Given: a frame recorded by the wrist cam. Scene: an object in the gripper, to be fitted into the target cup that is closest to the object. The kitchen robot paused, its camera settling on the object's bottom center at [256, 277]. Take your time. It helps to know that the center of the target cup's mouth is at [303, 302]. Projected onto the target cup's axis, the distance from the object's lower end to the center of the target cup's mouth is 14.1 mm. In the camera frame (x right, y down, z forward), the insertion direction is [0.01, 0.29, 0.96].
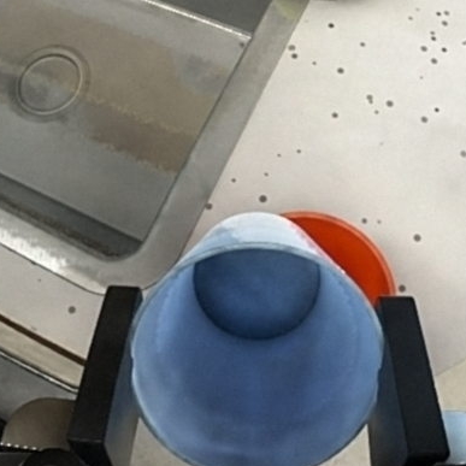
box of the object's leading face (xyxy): [190, 211, 323, 340]
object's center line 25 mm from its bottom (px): [256, 304]
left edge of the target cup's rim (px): [215, 302]
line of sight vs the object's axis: 15 degrees
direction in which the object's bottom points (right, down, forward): [0.01, -0.14, 0.99]
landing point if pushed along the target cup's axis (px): [256, 285]

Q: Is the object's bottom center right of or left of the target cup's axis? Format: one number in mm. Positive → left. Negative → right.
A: +14.4

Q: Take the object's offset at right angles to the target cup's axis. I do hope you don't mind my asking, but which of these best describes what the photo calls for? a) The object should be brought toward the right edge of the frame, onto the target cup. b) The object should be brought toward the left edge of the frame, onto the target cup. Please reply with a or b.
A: a

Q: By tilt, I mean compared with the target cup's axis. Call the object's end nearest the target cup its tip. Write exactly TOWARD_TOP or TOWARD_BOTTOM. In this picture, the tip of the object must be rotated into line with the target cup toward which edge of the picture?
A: TOWARD_BOTTOM

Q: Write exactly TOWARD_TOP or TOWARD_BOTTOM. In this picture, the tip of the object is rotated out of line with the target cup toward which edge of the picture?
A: TOWARD_TOP

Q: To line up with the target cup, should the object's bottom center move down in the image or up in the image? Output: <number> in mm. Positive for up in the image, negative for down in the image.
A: -5.3
